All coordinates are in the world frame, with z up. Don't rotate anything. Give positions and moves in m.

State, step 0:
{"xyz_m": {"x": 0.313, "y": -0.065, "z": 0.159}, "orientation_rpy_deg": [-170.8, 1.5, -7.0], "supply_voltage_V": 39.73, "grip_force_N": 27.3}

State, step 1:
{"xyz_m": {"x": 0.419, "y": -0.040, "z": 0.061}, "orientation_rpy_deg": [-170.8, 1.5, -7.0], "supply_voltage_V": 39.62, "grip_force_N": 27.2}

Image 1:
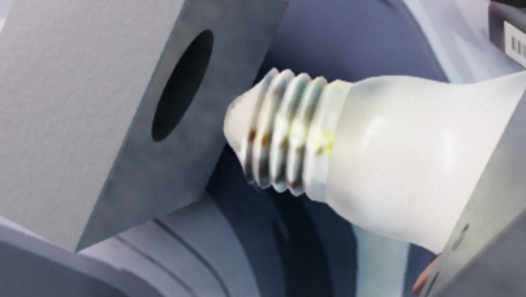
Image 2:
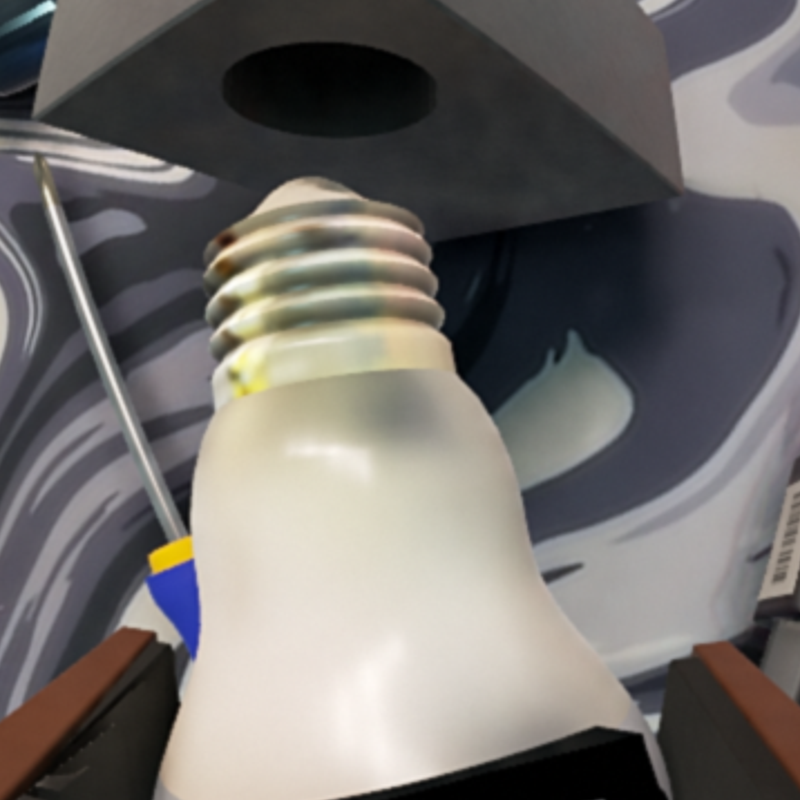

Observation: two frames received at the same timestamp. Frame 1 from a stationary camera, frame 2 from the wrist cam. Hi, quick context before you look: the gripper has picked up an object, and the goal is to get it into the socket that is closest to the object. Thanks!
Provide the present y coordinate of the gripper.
-0.040
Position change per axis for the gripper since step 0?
{"x": 0.106, "y": 0.025, "z": -0.098}
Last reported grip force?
27.2 N
